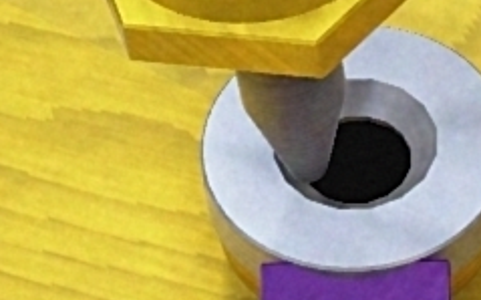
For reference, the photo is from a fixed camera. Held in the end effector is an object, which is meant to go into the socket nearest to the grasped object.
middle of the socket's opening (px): (355, 143)
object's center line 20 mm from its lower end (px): (282, 34)
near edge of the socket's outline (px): (360, 204)
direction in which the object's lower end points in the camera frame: [0.08, 0.62, 0.78]
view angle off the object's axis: 38°
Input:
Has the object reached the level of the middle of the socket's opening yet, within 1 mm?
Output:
yes
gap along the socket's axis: 1 mm
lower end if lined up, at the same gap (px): (355, 139)
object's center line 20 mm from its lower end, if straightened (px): (297, 36)
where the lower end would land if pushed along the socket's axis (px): (309, 171)
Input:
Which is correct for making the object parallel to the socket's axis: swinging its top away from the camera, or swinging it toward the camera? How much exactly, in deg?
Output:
toward, 1°
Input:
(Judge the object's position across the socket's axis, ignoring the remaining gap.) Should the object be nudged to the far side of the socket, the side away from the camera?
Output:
Yes
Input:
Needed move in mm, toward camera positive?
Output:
-3 mm
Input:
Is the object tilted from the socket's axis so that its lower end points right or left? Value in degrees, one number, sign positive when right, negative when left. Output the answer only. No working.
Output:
4
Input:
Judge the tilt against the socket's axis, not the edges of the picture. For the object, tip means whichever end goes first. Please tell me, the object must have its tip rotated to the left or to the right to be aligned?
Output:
To the left.
